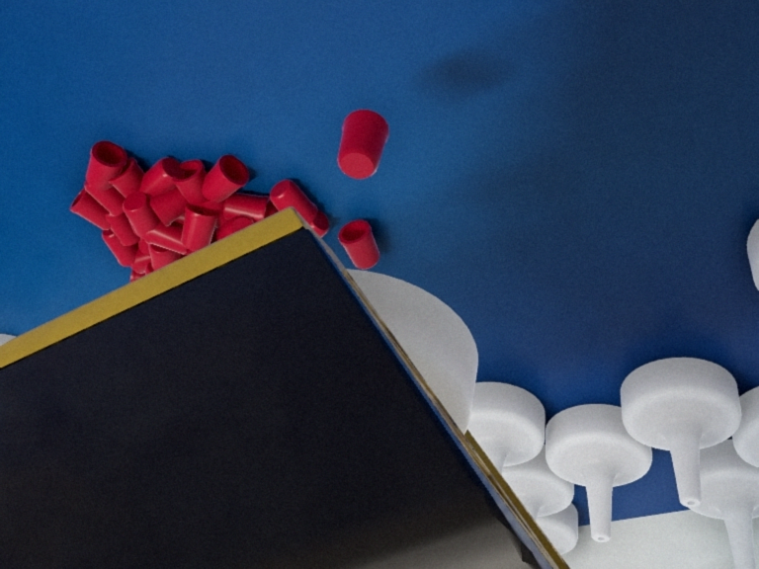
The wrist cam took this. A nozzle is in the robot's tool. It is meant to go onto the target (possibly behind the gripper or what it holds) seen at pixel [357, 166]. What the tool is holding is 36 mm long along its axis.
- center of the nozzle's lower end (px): [364, 345]
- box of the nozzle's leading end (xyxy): [255, 267, 477, 410]
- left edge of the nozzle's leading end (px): [254, 318]
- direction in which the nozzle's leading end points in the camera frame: [0.19, -0.74, 0.65]
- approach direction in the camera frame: [0.14, -0.74, 0.66]
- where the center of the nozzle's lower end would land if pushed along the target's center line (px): [398, 172]
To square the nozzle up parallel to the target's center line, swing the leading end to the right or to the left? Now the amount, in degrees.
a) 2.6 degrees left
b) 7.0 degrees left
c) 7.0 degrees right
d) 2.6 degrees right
a
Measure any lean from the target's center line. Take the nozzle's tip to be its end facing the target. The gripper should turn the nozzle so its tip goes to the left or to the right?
So the tip goes to the left.
